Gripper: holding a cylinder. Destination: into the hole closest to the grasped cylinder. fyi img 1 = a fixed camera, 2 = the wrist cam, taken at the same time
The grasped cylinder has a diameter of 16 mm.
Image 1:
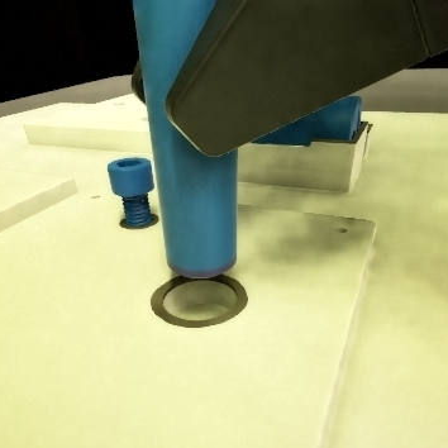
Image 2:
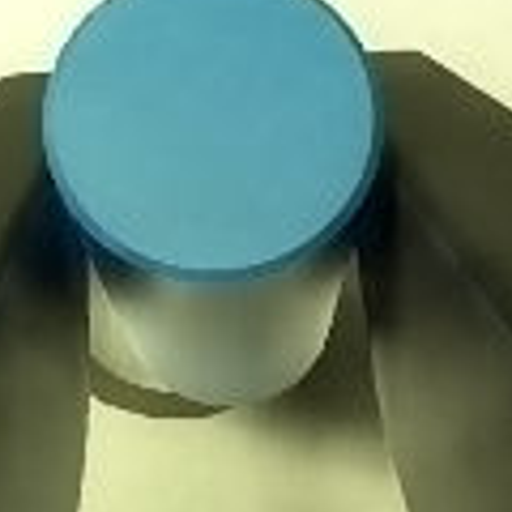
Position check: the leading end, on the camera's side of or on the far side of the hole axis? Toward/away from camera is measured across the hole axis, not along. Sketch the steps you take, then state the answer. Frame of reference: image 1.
Leading end at (201, 259), hole at (199, 297)
Gap along the axis ≈ 7.1 mm
Pushed straight in, it lands at (203, 285)
Its miss has a component of 11.3 px away from the camera
Scale that way ≈ 2.39 px/mm
Offset = 11.3 / 2.39 = 4.7 mm
Final answer: far side
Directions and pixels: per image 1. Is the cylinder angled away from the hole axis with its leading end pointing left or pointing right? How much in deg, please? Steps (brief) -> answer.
Leading end at (201, 259)
30 mm back along its center line: (193, 116)
If it were straight, that would be at (190, 115)
The difference has a component of 2.5 px right
At about 5.54 px/mm, that's 2.5 / 5.54 = 0.5 mm
Its top leans asin(0.5 / 30) = 1° that way, so its leading end points left
Final answer: left, 1°
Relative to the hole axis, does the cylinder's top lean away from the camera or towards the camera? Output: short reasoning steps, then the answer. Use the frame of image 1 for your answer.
If it were straight, the cylinder would be seen about 61° from end-on
It's seen about 58° from end-on
Its top leans 61 - 58 = 3° towards the camera, so its leading end points away from the camera
Final answer: towards
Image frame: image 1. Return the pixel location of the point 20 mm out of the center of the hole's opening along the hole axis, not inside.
(192, 214)
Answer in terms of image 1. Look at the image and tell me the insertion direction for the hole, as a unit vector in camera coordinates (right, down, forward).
[0.05, 0.81, 0.59]
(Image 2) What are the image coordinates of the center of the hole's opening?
(169, 285)
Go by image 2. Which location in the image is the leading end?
(224, 301)
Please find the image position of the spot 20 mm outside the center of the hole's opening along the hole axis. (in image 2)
(171, 231)
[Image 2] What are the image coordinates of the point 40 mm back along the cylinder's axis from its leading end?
(213, 164)
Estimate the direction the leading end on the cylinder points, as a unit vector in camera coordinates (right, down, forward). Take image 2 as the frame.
[0.17, 0.34, 0.93]
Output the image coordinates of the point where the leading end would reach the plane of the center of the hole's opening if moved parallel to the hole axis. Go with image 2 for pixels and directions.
(221, 317)
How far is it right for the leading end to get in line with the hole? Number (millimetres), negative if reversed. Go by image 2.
-4.1
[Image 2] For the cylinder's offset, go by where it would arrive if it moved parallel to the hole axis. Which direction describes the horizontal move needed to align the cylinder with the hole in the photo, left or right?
Left
